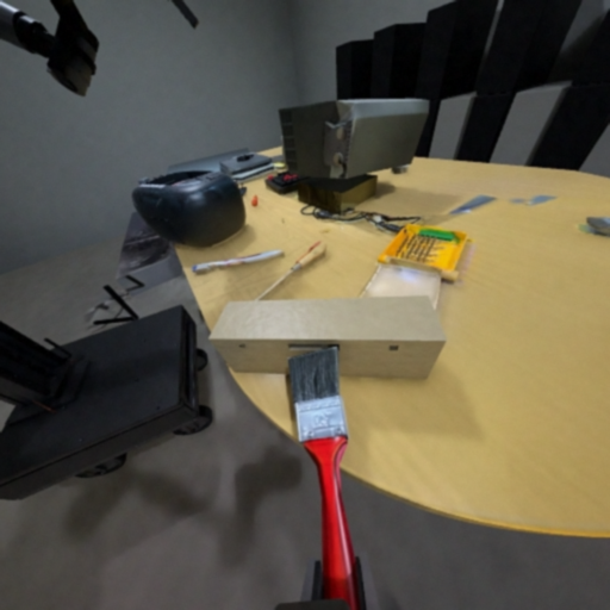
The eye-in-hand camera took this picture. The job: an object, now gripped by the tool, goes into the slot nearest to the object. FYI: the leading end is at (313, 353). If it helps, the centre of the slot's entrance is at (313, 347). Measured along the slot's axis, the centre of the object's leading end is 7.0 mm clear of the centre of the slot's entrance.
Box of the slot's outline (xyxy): [287, 343, 339, 350]
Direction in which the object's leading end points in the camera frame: [-0.10, -0.79, 0.61]
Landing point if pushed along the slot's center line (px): (313, 347)
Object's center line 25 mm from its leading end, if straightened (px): (310, 378)
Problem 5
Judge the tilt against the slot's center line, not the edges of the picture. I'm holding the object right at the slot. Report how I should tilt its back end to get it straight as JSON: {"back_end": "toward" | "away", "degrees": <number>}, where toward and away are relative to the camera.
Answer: {"back_end": "toward", "degrees": 7}
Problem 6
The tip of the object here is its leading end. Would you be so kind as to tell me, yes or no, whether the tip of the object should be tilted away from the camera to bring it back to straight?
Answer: Yes
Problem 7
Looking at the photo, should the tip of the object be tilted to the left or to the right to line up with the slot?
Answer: To the right.
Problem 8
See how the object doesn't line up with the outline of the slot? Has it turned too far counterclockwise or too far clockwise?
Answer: counterclockwise
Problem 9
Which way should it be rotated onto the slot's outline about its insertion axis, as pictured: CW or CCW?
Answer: CW
